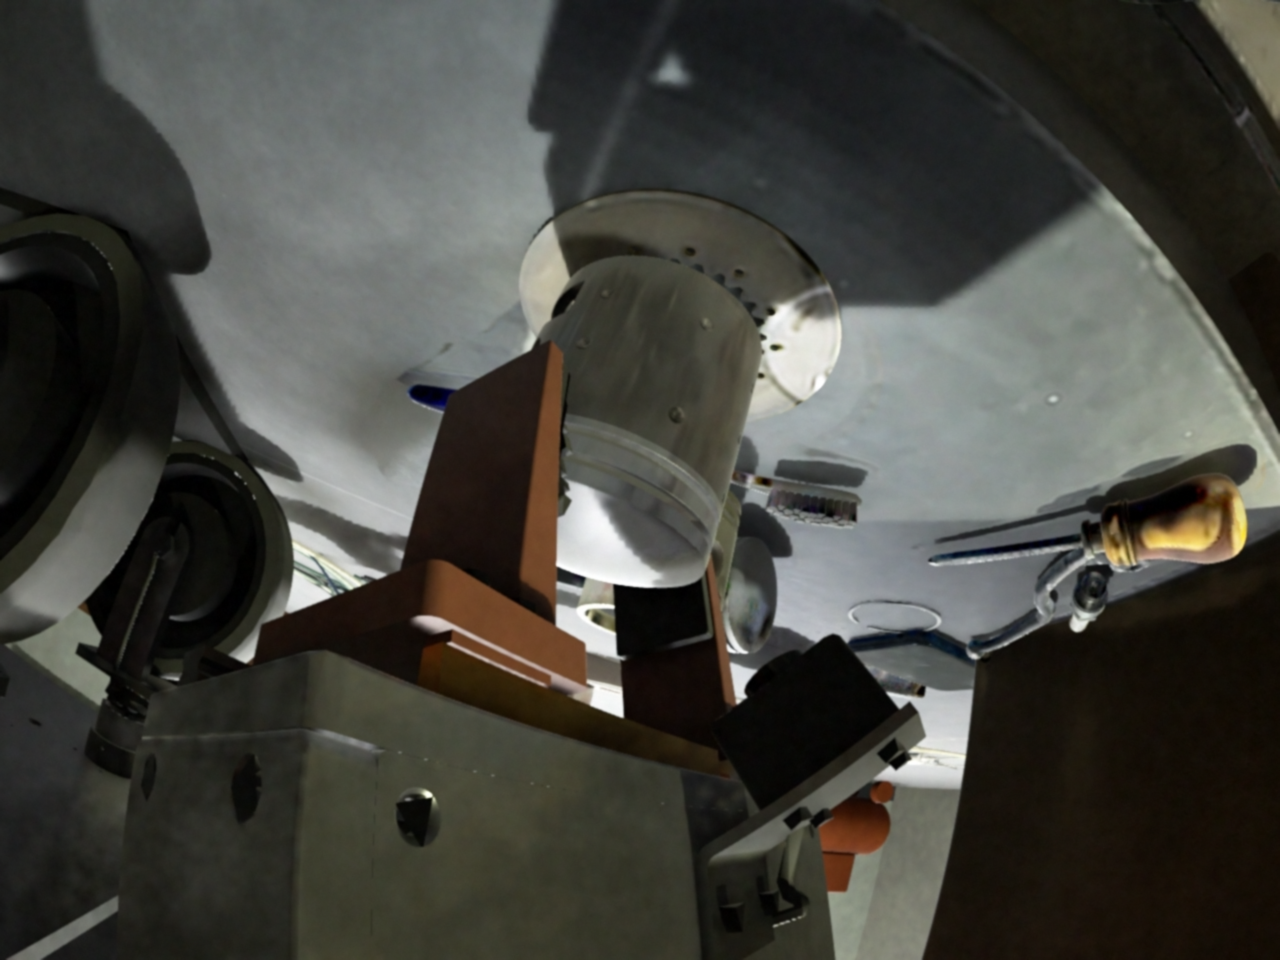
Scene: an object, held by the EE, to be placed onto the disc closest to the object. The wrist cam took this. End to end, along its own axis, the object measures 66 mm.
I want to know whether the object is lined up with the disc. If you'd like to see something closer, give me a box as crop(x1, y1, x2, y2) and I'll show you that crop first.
crop(330, 60, 1100, 830)
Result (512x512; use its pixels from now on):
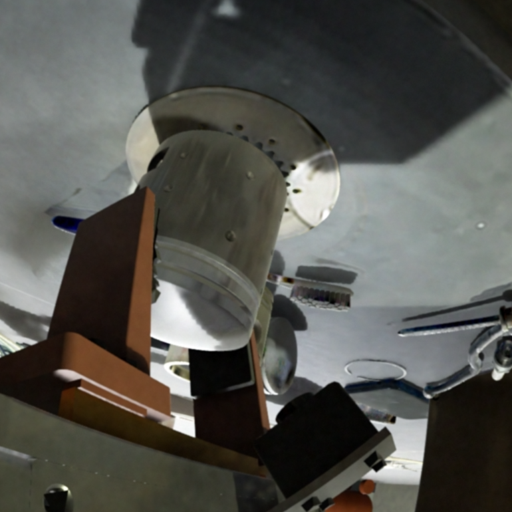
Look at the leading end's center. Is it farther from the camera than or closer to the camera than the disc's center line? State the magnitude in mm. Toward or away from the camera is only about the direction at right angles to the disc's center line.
Closer, 9.0 mm
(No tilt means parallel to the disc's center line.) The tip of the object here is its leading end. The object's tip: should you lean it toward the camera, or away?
away
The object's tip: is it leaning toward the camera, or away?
toward
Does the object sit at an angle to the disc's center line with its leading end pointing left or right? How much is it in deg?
Right, 3°
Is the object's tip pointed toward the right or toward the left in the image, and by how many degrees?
Toward the right, 3°
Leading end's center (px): (218, 183)
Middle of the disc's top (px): (228, 179)
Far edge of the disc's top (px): (210, 235)
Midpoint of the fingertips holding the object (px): (174, 271)
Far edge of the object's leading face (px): (207, 220)
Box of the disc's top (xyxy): [125, 87, 339, 242]
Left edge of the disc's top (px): (125, 150)
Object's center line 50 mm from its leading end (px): (176, 290)
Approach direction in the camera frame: [0.24, -0.86, 0.45]
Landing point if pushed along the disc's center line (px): (224, 163)
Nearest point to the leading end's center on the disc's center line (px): (222, 199)
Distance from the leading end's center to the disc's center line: 9.8 mm
